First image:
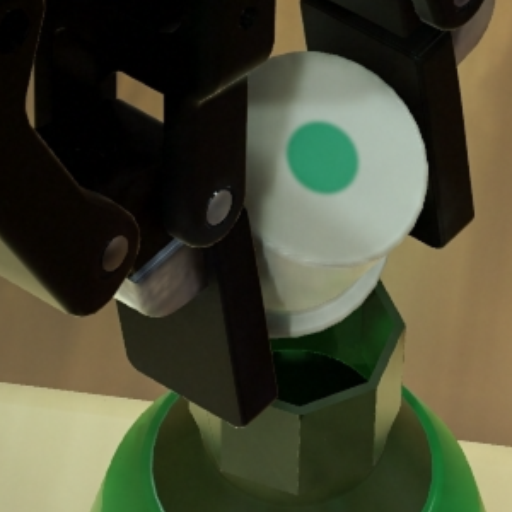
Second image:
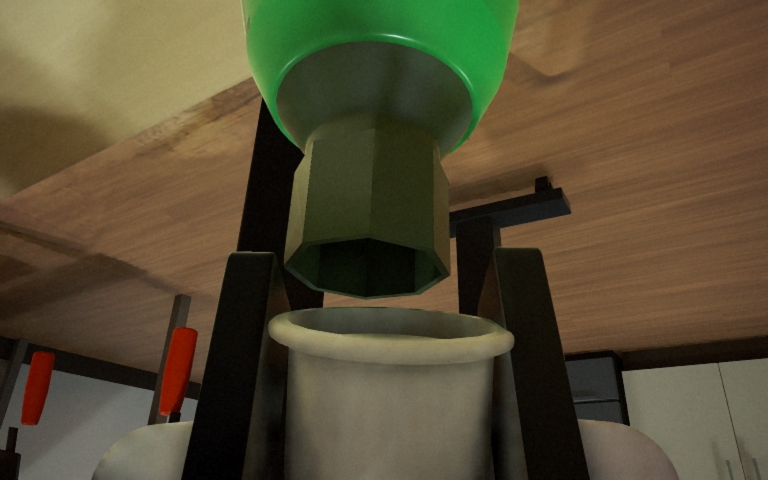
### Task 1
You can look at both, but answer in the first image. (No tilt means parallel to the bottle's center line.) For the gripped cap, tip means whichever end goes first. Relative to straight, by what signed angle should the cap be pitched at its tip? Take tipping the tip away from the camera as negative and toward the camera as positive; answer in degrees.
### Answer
+18°
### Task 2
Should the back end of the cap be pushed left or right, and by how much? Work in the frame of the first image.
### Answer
Left, 19°
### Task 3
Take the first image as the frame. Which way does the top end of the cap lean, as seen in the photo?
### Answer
Right
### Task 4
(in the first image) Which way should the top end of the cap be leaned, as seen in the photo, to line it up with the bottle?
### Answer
Left
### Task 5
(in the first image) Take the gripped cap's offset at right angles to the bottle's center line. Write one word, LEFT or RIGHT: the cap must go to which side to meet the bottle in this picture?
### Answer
RIGHT
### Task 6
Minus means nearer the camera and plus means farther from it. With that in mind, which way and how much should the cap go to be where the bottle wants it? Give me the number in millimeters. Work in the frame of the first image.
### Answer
-10 mm
